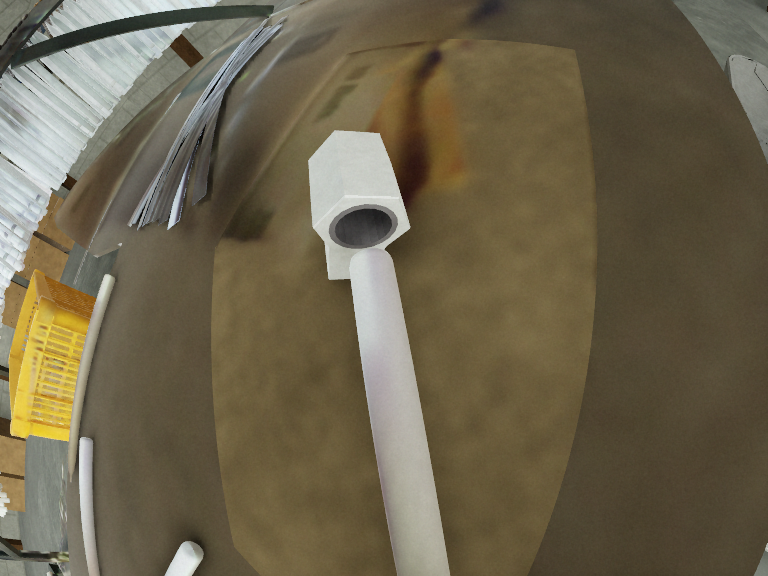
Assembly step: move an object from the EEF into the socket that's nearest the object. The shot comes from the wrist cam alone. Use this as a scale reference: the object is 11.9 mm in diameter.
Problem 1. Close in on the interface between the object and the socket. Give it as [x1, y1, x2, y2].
[240, 170, 490, 420]
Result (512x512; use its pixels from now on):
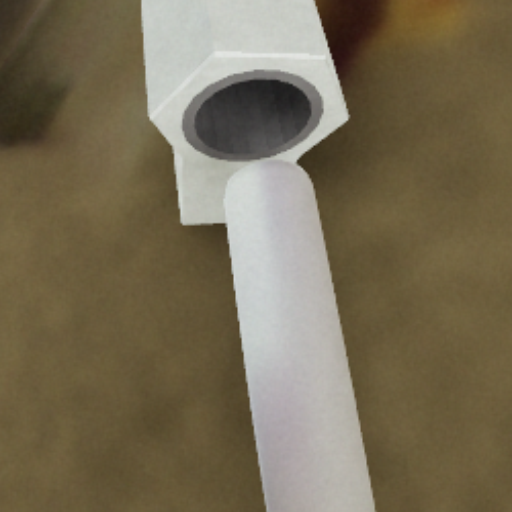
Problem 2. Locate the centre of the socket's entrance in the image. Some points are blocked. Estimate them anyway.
[253, 119]
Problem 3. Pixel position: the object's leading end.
[266, 180]
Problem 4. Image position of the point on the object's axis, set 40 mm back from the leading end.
[316, 483]
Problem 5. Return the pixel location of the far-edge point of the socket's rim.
[259, 153]
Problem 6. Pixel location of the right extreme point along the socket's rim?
[312, 107]
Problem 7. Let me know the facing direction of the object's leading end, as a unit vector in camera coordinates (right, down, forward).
[-0.15, -0.86, 0.50]
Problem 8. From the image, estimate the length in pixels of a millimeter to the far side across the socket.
4.3
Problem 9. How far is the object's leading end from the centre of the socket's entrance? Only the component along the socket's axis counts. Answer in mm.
11 mm
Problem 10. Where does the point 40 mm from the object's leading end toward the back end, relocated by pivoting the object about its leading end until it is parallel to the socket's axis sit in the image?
[326, 483]
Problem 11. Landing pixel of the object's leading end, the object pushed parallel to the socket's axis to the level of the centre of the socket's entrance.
[253, 116]
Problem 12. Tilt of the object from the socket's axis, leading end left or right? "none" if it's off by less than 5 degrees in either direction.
none
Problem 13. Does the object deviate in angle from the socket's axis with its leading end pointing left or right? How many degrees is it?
Right, 2 degrees
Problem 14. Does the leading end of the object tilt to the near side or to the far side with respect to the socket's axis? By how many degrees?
Far side, 2 degrees
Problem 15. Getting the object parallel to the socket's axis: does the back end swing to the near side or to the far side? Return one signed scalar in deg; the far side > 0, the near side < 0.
+2
